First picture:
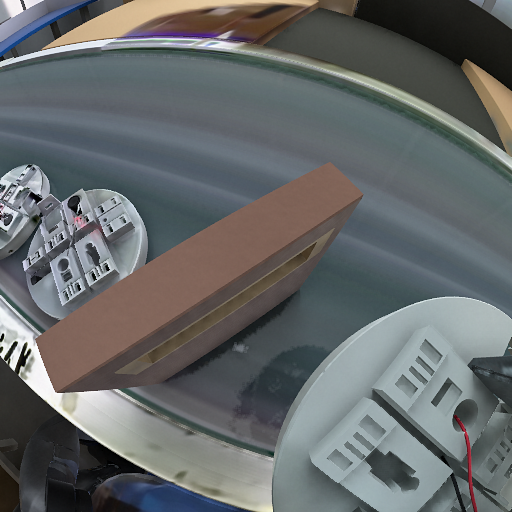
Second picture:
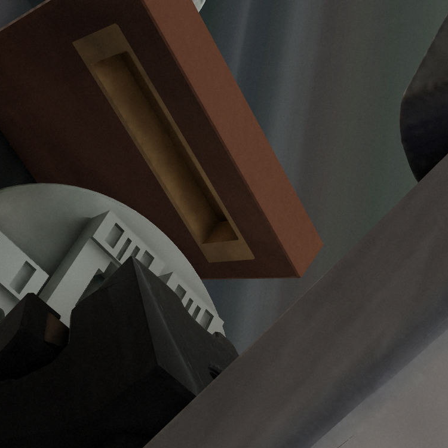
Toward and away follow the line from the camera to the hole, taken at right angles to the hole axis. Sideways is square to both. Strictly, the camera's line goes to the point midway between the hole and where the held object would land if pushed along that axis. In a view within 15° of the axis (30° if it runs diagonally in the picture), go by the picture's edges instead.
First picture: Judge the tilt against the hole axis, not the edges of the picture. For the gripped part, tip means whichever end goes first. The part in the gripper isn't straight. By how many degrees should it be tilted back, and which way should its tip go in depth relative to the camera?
4°, tip toward the camera
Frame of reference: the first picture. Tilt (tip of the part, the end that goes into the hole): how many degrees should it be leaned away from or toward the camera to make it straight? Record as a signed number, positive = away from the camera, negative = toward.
-4°
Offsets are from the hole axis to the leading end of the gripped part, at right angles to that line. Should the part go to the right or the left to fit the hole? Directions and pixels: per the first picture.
It should go to the left.
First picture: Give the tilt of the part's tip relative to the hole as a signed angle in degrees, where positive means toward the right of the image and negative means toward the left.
-8°
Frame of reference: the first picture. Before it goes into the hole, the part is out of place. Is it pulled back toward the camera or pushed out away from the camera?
Pulled back
